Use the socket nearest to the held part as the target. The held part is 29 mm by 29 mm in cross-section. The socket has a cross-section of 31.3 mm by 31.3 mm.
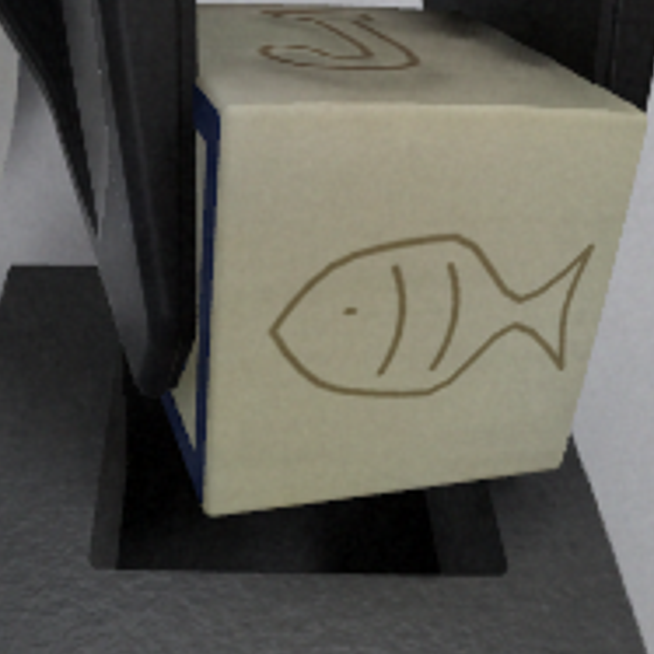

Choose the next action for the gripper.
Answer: Tilt the held part's tail end 5° towards the camera, pivoting on its leading end. Twist it 15° clockwise, as seen from its tail end. Shift the held part 0.0027 m left and 0.0028 m towards the camera. Then slide it straight in.
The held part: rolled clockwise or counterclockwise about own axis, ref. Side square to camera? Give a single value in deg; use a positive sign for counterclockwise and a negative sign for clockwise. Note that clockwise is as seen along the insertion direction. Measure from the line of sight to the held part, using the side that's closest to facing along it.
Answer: 23
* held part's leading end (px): (331, 389)
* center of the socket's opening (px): (293, 433)
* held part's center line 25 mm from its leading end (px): (365, 100)
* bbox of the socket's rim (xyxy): [87, 322, 510, 576]
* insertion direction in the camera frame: [-0.06, 0.73, 0.68]
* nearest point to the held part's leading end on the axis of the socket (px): (296, 406)
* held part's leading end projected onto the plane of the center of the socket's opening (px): (328, 415)
